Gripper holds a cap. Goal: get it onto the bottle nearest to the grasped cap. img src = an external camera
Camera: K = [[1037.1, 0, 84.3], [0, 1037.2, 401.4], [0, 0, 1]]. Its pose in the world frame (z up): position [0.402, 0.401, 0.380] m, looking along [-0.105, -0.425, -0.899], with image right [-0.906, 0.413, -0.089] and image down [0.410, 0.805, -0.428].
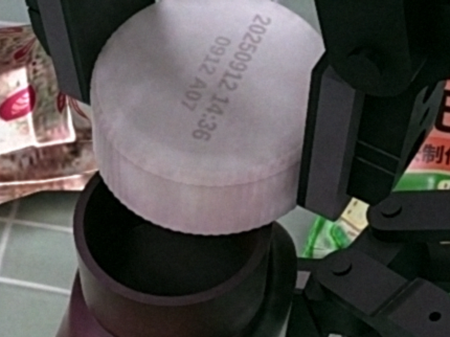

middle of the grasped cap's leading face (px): [210, 140]
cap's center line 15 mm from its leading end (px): [214, 79]
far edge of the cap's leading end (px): [209, 52]
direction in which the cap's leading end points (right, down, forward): [0.06, 0.44, 0.89]
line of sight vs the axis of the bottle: 35°
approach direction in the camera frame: [0.09, 0.43, 0.90]
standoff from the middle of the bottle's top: 3.4 mm
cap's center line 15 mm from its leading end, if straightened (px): [211, 80]
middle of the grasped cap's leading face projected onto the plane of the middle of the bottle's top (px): [209, 152]

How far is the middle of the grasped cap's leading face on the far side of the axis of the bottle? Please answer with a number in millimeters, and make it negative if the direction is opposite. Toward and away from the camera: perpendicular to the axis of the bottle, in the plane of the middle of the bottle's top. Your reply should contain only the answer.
14.6

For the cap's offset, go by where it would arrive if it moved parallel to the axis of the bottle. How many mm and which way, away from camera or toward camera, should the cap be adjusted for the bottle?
14.6 mm toward the camera.

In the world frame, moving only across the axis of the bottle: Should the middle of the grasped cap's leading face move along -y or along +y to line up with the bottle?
+y

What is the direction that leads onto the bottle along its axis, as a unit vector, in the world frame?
[0.00, 0.00, -1.00]

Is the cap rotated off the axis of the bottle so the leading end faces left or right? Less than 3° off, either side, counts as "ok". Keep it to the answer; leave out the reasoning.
ok

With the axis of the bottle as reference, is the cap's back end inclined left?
no

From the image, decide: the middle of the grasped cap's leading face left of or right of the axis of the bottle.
right

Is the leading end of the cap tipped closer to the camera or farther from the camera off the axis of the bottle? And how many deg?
closer, 1°

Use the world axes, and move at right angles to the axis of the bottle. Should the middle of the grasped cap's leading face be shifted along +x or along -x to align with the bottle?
+x

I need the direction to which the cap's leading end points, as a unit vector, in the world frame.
[0.03, 0.00, -1.00]

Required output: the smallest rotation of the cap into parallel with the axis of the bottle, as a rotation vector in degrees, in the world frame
[0, 2, 0]
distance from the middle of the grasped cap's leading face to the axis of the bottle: 16.1 mm
